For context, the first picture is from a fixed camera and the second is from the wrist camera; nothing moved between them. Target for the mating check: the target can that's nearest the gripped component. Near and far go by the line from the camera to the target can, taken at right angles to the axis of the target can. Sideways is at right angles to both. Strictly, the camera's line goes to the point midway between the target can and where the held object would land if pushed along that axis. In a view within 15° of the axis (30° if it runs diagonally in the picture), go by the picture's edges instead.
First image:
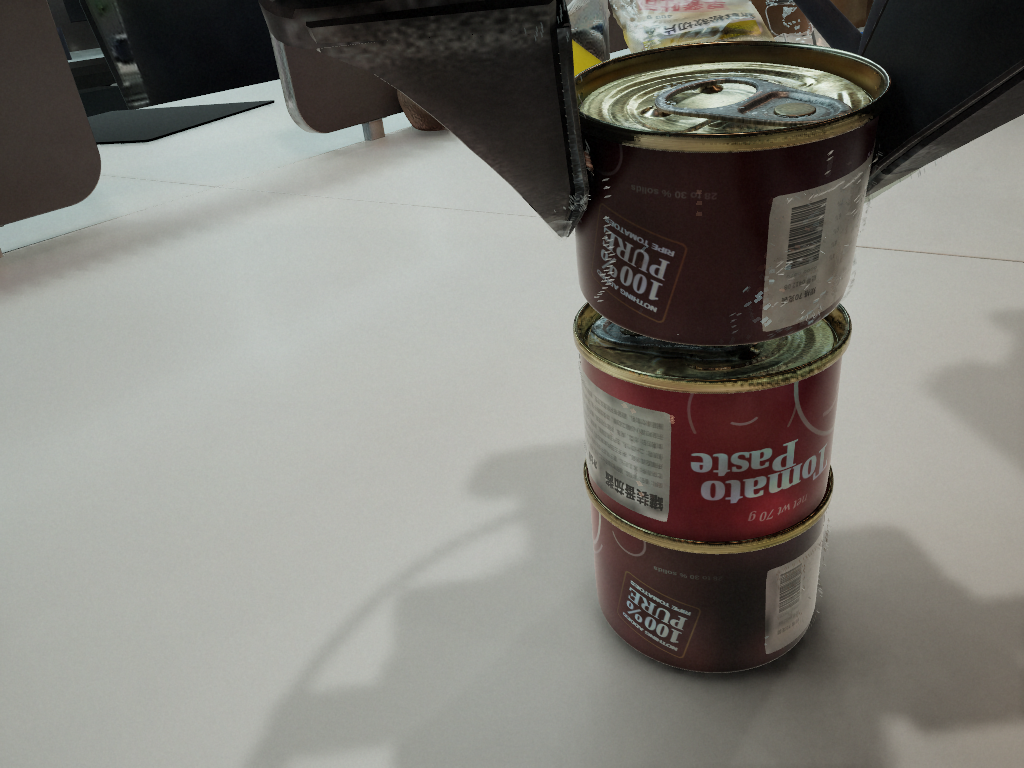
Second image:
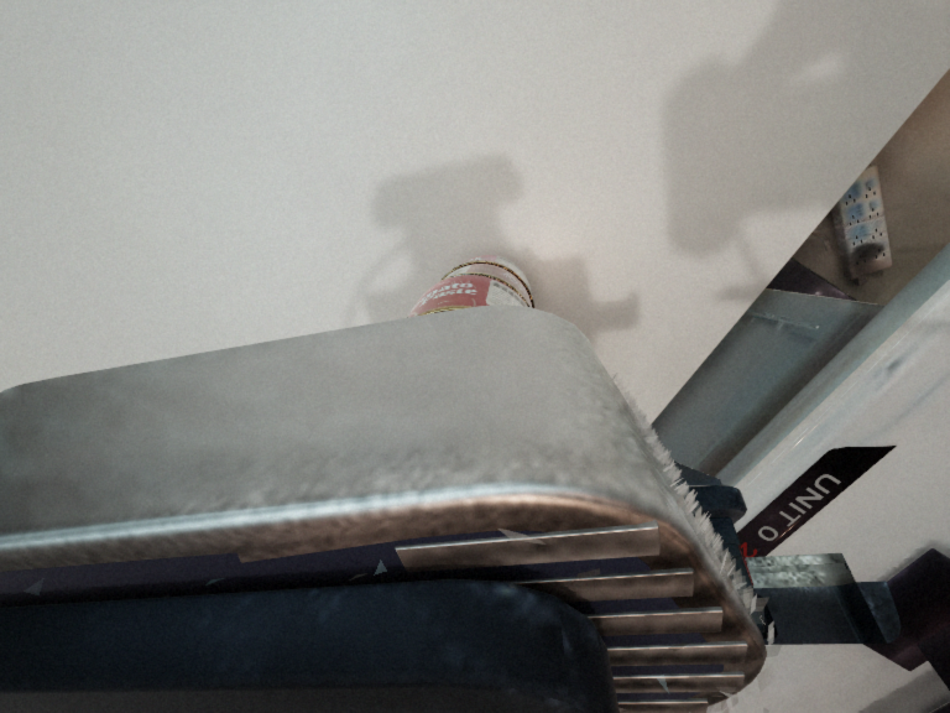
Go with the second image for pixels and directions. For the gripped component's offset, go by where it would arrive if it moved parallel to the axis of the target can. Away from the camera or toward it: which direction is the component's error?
Toward the camera.

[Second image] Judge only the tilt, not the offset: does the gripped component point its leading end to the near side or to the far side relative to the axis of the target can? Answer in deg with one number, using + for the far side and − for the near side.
-7

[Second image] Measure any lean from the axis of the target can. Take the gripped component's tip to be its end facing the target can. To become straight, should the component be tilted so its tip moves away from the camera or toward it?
It should be tilted so its tip moves away from the camera.

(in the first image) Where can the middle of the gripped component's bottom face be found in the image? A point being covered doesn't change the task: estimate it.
(710, 280)

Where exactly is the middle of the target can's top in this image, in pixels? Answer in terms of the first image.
(706, 316)

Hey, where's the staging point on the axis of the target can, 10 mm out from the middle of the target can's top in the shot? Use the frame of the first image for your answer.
(707, 269)

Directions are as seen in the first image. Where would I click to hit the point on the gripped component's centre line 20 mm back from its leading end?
(716, 186)

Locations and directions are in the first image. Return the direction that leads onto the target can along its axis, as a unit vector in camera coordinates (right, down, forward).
[0.10, 0.88, 0.47]

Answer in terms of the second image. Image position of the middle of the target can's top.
(473, 336)

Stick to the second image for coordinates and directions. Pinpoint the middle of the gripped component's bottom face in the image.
(473, 334)

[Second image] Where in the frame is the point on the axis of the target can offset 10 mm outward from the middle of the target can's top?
(470, 344)

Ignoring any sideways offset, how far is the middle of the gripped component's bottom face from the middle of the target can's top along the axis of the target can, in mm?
6.5 mm

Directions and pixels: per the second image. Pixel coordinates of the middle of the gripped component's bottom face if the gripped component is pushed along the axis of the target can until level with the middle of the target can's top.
(475, 330)

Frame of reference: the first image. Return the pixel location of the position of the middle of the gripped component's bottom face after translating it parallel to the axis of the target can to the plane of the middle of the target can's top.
(709, 310)
